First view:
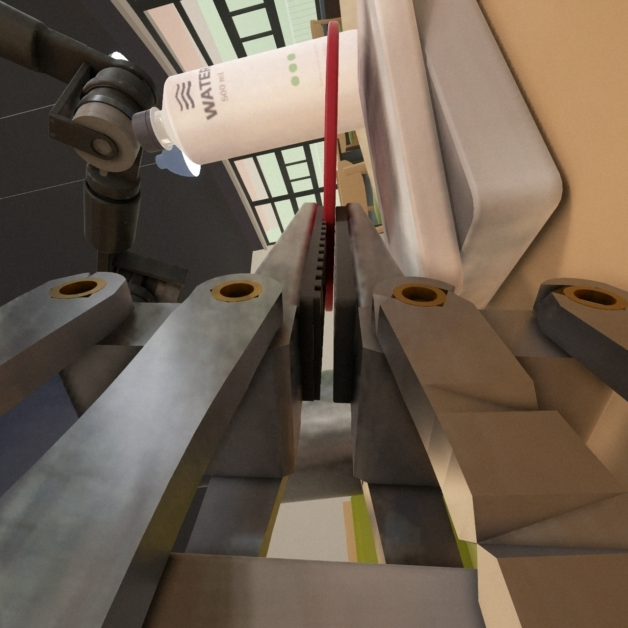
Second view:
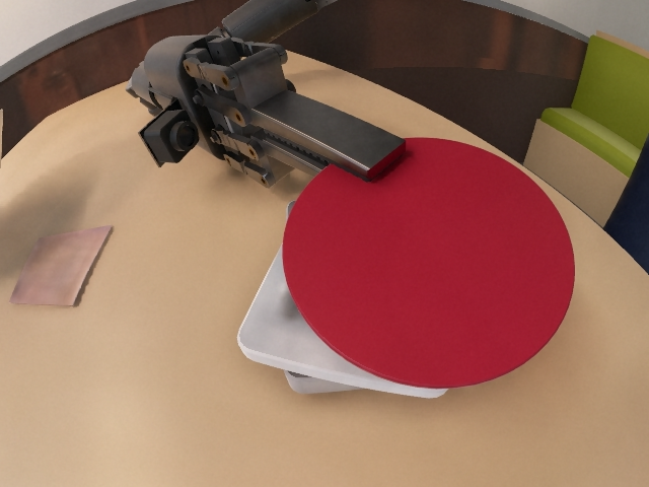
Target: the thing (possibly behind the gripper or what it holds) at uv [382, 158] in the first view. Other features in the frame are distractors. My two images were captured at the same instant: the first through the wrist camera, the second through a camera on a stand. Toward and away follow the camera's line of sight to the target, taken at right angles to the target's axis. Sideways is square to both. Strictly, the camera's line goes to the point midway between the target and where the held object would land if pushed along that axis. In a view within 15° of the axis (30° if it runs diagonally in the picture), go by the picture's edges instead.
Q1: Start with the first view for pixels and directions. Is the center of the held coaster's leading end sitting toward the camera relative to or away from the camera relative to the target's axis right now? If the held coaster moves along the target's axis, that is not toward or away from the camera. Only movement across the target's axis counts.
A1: away

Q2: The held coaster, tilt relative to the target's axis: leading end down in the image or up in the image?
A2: down

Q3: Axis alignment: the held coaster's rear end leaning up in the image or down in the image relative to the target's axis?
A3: up

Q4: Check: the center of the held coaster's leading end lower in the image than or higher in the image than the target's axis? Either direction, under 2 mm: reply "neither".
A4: lower

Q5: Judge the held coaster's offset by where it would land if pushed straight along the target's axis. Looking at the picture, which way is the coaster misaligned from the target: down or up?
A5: Down

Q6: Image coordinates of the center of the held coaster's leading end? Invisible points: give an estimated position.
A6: (335, 184)

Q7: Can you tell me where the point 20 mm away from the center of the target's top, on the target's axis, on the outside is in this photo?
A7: (317, 172)

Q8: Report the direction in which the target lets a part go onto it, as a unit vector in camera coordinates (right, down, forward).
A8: [0.98, -0.16, -0.12]

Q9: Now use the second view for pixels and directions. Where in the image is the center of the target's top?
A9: (369, 249)

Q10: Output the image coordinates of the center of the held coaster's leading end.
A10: (434, 231)

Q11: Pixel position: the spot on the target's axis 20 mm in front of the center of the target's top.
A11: (373, 202)

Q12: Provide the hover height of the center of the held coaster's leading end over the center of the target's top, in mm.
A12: 15.1 mm

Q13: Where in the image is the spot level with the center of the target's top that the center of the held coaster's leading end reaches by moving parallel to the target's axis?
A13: (425, 265)

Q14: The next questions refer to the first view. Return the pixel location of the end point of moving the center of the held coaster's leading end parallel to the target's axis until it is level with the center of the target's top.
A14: (376, 176)
